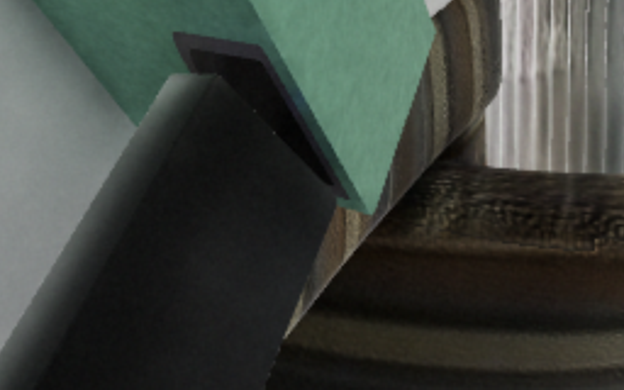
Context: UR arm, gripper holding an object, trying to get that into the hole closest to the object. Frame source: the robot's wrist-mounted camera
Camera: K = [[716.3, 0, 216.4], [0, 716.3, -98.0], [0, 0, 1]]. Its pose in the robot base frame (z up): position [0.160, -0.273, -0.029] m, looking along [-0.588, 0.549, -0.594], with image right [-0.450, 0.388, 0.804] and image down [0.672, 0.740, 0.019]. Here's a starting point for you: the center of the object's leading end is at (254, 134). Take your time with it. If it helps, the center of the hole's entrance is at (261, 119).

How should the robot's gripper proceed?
Roll the object 16° clockwise, as seen from its back end. Then guide it straight in.

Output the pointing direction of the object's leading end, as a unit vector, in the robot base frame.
[-1.00, -0.02, 0.04]

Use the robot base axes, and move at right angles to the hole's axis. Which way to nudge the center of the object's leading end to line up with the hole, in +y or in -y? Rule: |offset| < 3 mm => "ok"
ok

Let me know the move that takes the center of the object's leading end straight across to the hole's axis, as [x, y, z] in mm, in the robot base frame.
[0.0, -0.2, 0.0]
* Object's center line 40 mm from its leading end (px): (140, 357)
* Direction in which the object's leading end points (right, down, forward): [0.47, -0.69, 0.55]
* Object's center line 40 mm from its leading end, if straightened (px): (146, 360)
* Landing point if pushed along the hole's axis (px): (261, 120)
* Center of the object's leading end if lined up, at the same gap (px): (254, 134)
